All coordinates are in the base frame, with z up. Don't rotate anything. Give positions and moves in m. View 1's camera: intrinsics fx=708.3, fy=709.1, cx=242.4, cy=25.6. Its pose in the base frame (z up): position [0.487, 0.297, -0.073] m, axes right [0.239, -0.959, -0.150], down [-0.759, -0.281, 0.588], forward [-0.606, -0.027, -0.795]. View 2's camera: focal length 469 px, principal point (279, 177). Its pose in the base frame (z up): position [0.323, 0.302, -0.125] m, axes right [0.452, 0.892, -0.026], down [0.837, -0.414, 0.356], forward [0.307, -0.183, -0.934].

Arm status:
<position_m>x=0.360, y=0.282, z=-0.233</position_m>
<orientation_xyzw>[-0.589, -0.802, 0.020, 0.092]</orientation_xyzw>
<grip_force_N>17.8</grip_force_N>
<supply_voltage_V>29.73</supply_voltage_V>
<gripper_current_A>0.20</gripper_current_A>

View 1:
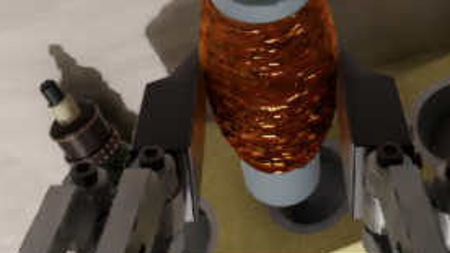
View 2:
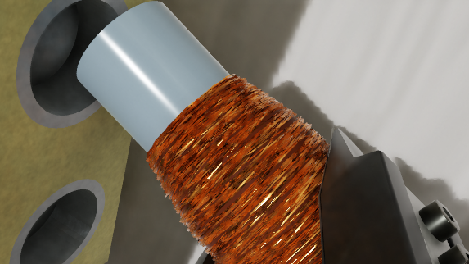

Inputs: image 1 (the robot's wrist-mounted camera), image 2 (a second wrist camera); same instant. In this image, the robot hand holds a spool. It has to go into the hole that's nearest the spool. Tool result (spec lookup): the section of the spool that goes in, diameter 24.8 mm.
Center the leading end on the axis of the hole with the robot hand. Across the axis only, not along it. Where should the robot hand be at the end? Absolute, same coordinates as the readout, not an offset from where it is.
x=0.364, y=0.276, z=-0.230
